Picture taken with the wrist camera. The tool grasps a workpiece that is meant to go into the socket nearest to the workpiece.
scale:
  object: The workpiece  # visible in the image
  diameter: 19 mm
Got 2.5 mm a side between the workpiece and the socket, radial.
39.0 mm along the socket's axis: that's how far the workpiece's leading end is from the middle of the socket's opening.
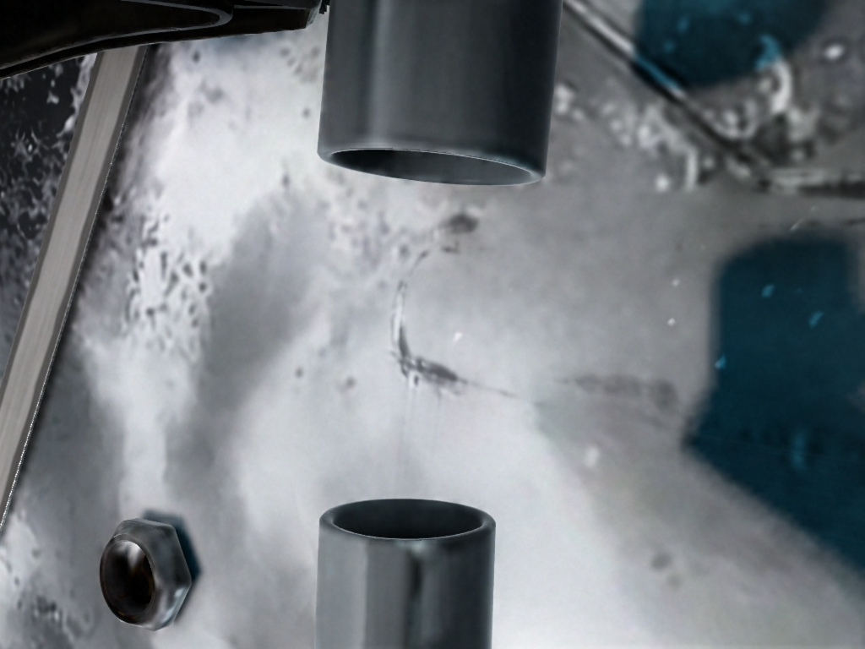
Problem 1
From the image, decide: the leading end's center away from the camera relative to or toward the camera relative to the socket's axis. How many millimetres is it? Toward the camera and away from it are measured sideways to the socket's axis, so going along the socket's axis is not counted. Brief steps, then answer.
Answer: Leading end at (408, 514), socket at (430, 168)
Gap along the axis ≈ 39.0 mm
Pushed straight in, it lands at (443, 152)
Its miss has a component of 17.1 px toward the camera
Scale that way ≈ 1.3 px/mm
Offset = 17.1 / 1.3 = 13.2 mm
Answer: 13.2 mm toward

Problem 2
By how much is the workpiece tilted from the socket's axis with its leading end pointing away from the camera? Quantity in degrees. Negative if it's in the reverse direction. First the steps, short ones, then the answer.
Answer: If it were straight, the workpiece would be seen about 106° from end-on
It's seen about 102° from end-on
Its back end leans 106 - 102 = 4° toward the camera, so its leading end points away from the camera
Answer: 4

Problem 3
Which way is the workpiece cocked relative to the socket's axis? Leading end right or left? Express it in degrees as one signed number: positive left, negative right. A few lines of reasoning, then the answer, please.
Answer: Leading end at (408, 514)
10 mm back along its center line: (404, 607)
If it were straight, that would be at (399, 604)
The difference has a component of 5.7 px right
At about 9.21 px/mm, that's 5.7 / 9.21 = 0.6 mm
Its back end leans asin(0.6 / 10) = 3° that way, so its leading end points left
Answer: 3

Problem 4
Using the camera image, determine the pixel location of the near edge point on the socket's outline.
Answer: (431, 152)

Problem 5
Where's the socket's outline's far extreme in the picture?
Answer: (430, 180)

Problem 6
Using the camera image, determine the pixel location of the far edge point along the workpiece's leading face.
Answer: (409, 497)

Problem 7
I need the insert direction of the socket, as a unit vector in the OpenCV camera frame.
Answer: [0.10, -0.99, -0.05]

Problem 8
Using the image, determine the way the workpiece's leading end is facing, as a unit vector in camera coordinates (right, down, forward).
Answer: [0.03, -1.00, 0.02]

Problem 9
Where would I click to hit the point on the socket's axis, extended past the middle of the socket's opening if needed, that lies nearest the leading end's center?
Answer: (400, 483)
